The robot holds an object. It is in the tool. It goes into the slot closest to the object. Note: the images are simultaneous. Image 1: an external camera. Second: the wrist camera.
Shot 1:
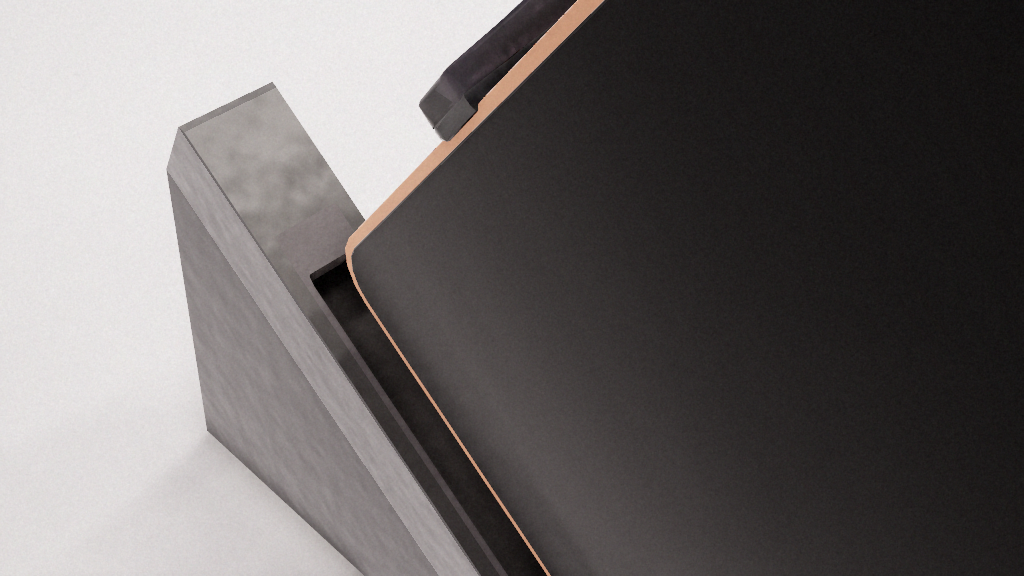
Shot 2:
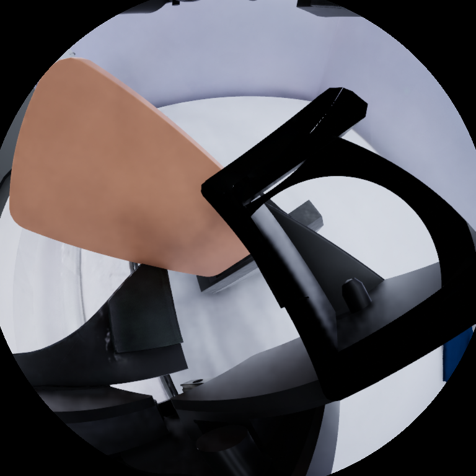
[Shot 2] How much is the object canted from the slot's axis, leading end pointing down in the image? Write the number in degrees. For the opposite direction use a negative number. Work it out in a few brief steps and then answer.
Leading end at [243, 252]
50 mm back along its center line: [204, 235]
If it were straight, that would be at [205, 234]
The difference has a component of 1.6 px down in the image
At about 1.6 px/mm, that's 1.6 / 1.6 = 1.0 mm
Its tail end leans asin(1.0 / 50) = 1° that way, so its leading end points up in the image
Final answer: -1
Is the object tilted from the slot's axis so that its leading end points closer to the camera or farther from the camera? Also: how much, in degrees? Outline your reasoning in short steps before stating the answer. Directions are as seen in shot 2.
Leading end at [243, 252]
50 mm back along its center line: [204, 235]
If it were straight, that would be at [205, 234]
The difference has a component of 0.2 px farther from the camera
At about 1.11 px/mm, that's 0.2 / 1.11 = 0.2 mm
Its tail end leans asin(0.2 / 50) = 0° that way
Final answer: 0 degrees
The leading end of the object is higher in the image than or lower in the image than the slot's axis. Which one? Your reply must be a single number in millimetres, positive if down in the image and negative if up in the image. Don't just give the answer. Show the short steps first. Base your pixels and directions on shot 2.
Leading end at [243, 252], slot at [246, 253]
Gap along the axis ≈ 8.1 mm
Pushed straight in, it lands at [248, 254]
Its miss has a component of 0.6 px down in the image
Scale that way ≈ 1.12 px/mm
Offset = 0.6 / 1.12 = 0.5 mm
Final answer: +0.5
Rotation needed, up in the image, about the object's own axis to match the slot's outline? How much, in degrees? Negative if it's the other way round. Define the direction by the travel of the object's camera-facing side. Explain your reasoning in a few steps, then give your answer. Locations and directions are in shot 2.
Across its leading end, its midline runs from [215, 271] to [275, 230]
Matched to the slot, that would run from [215, 270] to [275, 230]
So it's rolled about 0°
Final answer: 0
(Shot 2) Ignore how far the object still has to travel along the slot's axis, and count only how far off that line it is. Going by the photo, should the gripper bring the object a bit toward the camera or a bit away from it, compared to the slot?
A bit away from the camera, 2.1 mm.
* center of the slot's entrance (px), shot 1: [453, 442]
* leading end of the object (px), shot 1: [476, 426]
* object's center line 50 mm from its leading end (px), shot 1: [621, 378]
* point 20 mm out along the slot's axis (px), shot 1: [496, 427]
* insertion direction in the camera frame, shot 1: [-0.39, 0.25, 0.89]
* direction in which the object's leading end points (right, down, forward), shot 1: [-0.41, 0.24, 0.88]
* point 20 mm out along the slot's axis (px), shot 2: [235, 247]
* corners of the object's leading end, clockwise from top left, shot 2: [214, 266], [273, 226], [278, 235], [217, 275]
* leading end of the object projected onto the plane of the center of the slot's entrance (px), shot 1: [459, 432]
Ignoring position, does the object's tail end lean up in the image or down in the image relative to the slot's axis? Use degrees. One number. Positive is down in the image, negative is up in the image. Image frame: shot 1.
+1
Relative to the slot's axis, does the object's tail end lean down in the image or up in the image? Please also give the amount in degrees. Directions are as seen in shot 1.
down, 1 degree
